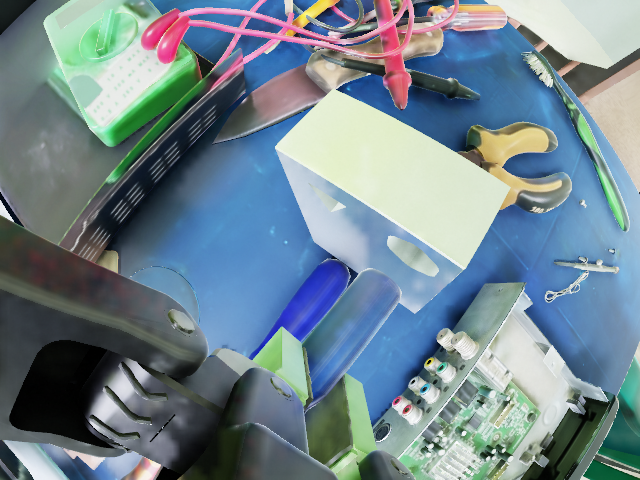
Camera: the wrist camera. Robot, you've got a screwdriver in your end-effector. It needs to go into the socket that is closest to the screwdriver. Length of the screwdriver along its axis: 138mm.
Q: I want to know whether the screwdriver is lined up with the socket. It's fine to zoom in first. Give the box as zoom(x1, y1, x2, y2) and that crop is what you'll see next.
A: zoom(290, 190, 480, 380)
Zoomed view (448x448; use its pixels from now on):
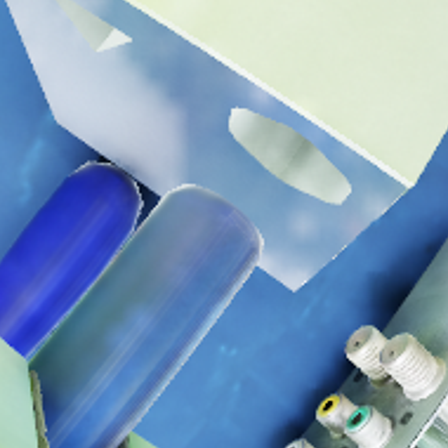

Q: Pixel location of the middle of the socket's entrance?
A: (287, 157)

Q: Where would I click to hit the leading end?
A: (224, 213)

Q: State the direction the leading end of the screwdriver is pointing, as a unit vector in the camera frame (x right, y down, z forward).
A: [0.63, -0.71, 0.33]

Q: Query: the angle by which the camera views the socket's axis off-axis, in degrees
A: 71 degrees

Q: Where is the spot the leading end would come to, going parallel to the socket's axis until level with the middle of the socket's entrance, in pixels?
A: (266, 155)

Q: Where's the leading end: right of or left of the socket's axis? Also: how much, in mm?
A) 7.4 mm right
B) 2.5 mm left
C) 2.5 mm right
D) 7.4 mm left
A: B

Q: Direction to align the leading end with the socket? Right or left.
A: right

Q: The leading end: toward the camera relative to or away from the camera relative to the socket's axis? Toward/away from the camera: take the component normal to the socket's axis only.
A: away

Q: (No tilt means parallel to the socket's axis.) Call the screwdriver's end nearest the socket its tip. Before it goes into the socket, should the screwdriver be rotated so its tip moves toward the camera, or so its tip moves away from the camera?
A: It should be rotated so its tip moves toward the camera.

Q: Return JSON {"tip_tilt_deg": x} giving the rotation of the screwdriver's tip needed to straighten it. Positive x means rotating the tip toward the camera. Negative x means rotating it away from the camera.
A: {"tip_tilt_deg": 8}

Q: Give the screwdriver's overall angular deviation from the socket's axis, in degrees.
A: 8 degrees
